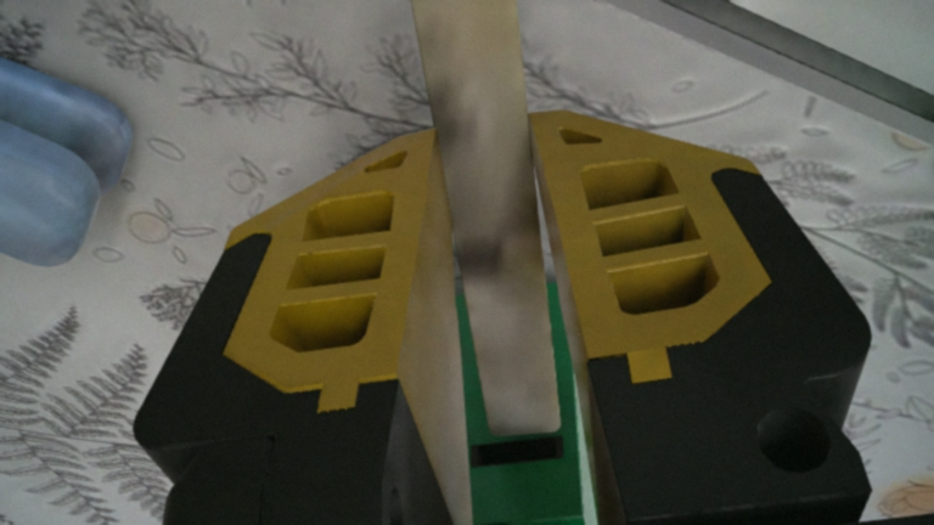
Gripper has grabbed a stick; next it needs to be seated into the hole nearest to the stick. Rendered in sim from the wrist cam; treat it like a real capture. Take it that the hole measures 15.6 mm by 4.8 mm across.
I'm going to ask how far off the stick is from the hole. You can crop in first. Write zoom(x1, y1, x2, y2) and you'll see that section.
zoom(350, 200, 660, 510)
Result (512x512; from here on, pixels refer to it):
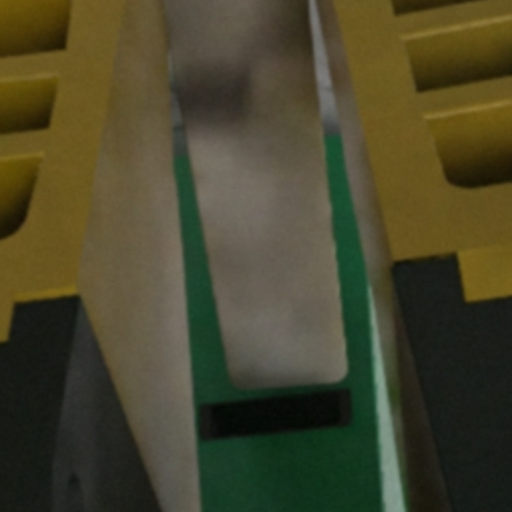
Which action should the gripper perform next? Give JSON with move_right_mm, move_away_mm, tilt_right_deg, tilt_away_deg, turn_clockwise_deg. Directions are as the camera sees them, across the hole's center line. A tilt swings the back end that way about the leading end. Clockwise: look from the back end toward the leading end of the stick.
{"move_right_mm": -2.8, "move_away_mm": -1.9, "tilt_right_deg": -4, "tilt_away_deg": 1, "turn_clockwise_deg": 2}
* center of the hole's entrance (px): (274, 414)
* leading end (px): (289, 377)
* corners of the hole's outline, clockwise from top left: (210, 405), (339, 391), (340, 424), (210, 438)
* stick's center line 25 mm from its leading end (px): (268, 233)
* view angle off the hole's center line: 38°
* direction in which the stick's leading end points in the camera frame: [0.13, 0.73, 0.67]
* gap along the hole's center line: 3.6 mm
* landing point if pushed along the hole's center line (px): (294, 396)
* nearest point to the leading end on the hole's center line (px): (269, 396)
